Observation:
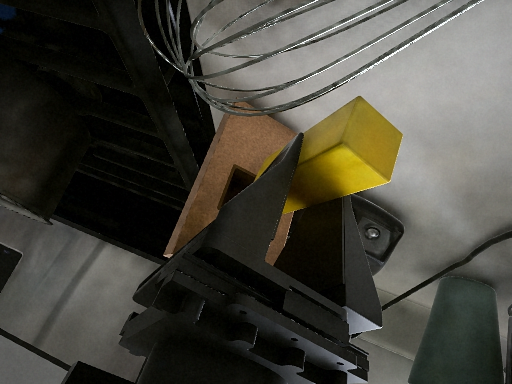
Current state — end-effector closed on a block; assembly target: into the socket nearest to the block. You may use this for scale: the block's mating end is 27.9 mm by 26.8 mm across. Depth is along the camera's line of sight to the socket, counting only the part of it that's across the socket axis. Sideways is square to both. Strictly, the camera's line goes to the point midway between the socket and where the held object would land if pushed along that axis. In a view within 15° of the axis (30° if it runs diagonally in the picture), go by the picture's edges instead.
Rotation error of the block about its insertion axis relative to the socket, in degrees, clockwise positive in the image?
+8
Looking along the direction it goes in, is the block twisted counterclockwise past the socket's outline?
No.
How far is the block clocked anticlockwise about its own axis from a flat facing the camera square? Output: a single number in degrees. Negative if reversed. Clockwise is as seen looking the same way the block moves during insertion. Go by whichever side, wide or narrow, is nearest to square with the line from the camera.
+34
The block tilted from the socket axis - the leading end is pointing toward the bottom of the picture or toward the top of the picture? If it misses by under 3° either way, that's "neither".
neither
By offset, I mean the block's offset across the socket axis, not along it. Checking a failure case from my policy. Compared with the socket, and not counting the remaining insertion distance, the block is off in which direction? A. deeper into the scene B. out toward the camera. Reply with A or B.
A
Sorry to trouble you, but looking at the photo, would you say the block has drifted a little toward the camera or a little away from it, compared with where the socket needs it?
away
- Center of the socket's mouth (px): x=248, y=196
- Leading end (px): x=274, y=186
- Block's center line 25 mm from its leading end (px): x=296, y=175
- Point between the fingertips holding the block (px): x=317, y=156
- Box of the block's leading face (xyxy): [248, 157, 297, 214]
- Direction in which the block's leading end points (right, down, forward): [-0.45, 0.22, 0.87]
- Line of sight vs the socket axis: 28°
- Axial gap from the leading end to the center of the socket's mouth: 20 mm
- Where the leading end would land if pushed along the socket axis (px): x=260, y=193
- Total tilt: 1°
